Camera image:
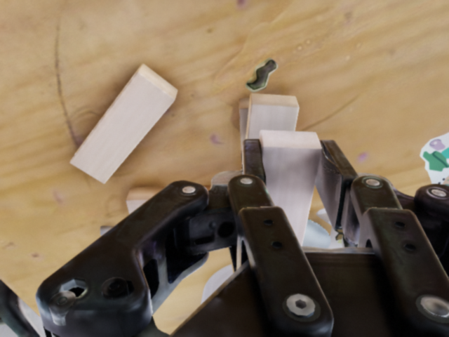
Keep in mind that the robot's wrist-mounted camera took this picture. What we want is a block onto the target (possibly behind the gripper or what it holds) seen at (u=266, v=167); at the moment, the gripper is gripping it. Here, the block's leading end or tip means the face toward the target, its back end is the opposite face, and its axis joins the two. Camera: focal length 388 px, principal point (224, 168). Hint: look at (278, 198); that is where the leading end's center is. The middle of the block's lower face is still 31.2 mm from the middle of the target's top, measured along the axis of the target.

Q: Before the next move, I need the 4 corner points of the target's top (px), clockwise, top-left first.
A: (250, 103), (300, 106), (279, 220), (238, 218)
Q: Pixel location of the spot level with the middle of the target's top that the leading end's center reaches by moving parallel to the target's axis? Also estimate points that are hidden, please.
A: (272, 163)
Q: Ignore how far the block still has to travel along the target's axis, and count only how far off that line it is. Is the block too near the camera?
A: Yes
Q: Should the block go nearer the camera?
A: No
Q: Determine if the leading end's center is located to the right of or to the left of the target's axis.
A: Right
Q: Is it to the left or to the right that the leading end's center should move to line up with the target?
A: Left
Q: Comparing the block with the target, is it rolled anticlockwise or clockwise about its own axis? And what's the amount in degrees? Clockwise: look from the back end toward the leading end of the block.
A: 1° anticlockwise
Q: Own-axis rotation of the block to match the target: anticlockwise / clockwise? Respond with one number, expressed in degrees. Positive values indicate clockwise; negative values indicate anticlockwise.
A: 1
